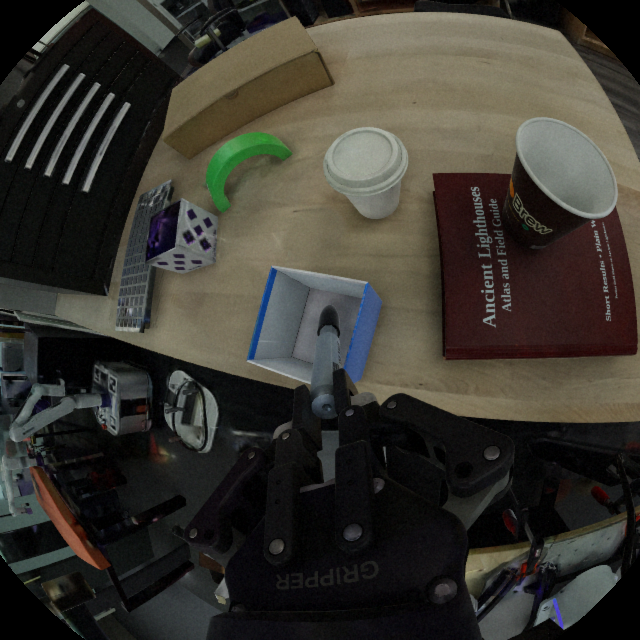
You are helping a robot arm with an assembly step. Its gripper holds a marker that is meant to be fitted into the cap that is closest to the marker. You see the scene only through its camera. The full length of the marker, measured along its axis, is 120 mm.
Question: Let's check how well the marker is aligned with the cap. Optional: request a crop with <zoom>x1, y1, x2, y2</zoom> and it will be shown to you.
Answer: <zoom>270, 290, 370, 390</zoom>
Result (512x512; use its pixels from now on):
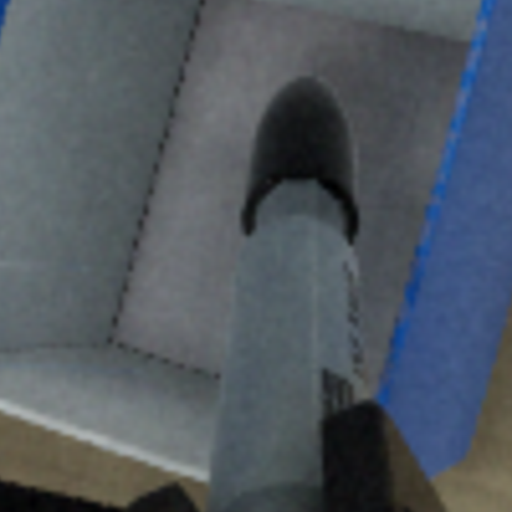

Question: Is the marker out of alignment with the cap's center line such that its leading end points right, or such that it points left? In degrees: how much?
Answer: 1 deg left

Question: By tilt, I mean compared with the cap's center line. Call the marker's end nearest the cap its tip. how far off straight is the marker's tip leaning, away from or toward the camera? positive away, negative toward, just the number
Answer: +11°

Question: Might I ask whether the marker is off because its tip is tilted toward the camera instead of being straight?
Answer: No

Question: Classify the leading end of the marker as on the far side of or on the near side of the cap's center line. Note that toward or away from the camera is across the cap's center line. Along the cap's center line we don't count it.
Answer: Near side

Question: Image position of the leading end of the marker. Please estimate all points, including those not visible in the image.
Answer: [299, 220]

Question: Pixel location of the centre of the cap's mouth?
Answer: [300, 223]

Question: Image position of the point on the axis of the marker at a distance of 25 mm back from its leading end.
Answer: [298, 272]

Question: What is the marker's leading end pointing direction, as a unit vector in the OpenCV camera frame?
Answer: [0.03, -0.31, 0.95]

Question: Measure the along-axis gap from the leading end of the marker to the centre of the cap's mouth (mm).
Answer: 3.1

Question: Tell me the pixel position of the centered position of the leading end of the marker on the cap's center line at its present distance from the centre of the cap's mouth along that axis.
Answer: [300, 232]

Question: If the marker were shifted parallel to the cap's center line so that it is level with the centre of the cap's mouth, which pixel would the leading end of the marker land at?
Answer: [300, 211]
